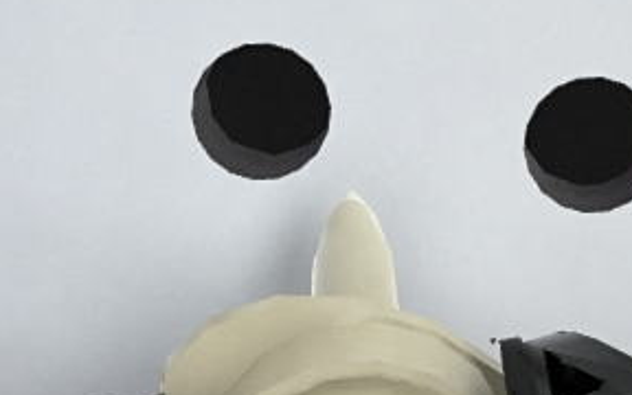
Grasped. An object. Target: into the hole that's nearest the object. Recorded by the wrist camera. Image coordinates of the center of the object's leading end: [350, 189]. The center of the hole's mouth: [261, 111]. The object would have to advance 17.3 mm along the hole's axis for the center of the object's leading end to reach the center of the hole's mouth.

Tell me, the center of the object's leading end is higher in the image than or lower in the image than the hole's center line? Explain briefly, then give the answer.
Leading end at [350, 189], hole at [261, 111]
Gap along the axis ≈ 17.3 mm
Pushed straight in, it lands at [361, 146]
Its miss has a component of 34.9 px down in the image
Scale that way ≈ 13.41 px/mm
Offset = 34.9 / 13.41 = 2.6 mm
Answer: Lower

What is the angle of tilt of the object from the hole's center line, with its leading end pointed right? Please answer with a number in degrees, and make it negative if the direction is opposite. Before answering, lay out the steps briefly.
Leading end at [350, 189]
20 mm back along its center line: [355, 334]
If it were straight, that would be at [335, 251]
The difference has a component of 18.2 px right
At about 16.68 px/mm, that's 18.2 / 16.68 = 1.1 mm
Its tail end leans asin(1.1 / 20) = 3° that way, so its leading end points left
Answer: -3

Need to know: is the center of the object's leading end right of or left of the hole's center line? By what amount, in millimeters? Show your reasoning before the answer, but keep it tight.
Leading end at [350, 189], hole at [261, 111]
Gap along the axis ≈ 17.3 mm
Pushed straight in, it lands at [361, 146]
Its miss has a component of 99.3 px right
Scale that way ≈ 13.62 px/mm
Offset = 99.3 / 13.62 = 7.3 mm
Answer: 7.3 mm right

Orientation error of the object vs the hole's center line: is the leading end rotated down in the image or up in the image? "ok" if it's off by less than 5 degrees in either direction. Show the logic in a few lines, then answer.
Leading end at [350, 189]
20 mm back along its center line: [355, 334]
If it were straight, that would be at [335, 251]
The difference has a component of 86.2 px down in the image
At about 16.27 px/mm, that's 86.2 / 16.27 = 5.3 mm
Its tail end leans asin(5.3 / 20) = 15° that way, so its leading end points up in the image
Answer: Up
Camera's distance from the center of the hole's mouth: 19.6 cm
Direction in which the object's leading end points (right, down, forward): [-0.09, -0.40, 0.91]
